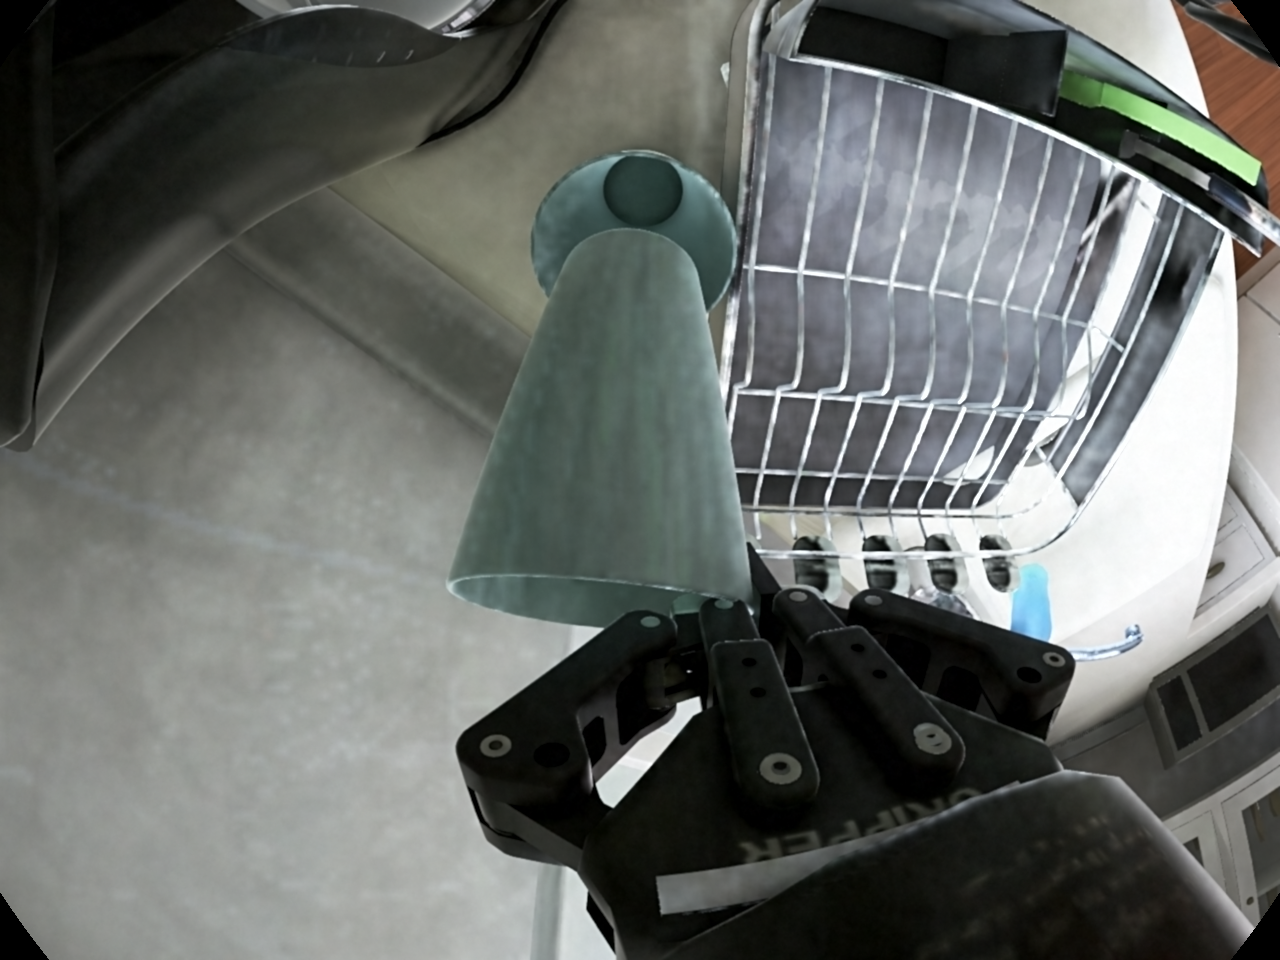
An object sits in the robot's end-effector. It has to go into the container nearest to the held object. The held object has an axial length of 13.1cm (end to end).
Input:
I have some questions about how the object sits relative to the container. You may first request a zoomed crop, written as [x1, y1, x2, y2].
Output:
[340, 0, 1000, 660]
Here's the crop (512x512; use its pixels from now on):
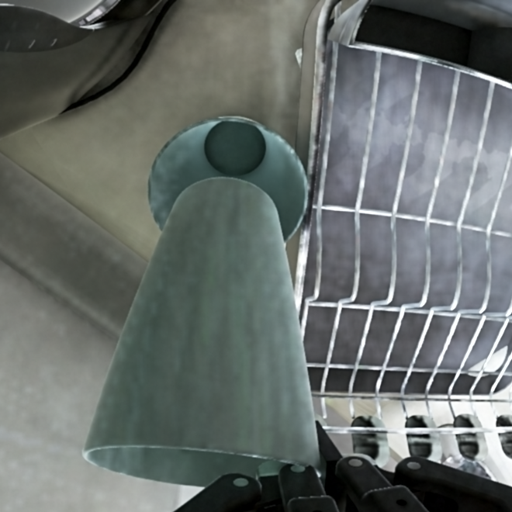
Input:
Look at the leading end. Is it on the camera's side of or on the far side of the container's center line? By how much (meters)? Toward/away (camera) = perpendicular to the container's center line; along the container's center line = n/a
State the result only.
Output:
Far side, 0.0043 m
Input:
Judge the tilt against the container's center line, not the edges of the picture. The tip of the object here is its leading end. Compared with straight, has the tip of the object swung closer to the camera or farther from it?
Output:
closer
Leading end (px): (225, 213)
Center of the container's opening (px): (227, 195)
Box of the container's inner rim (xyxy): [150, 121, 304, 262]
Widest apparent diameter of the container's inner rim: 154 px
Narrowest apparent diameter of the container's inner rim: 140 px
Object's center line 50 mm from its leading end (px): (217, 290)
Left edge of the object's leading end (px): (175, 207)
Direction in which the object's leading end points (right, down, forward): [0.07, -0.92, 0.39]
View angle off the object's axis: 45°
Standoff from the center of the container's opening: 0.0156 m
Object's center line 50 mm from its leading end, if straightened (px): (219, 257)
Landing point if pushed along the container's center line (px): (227, 203)
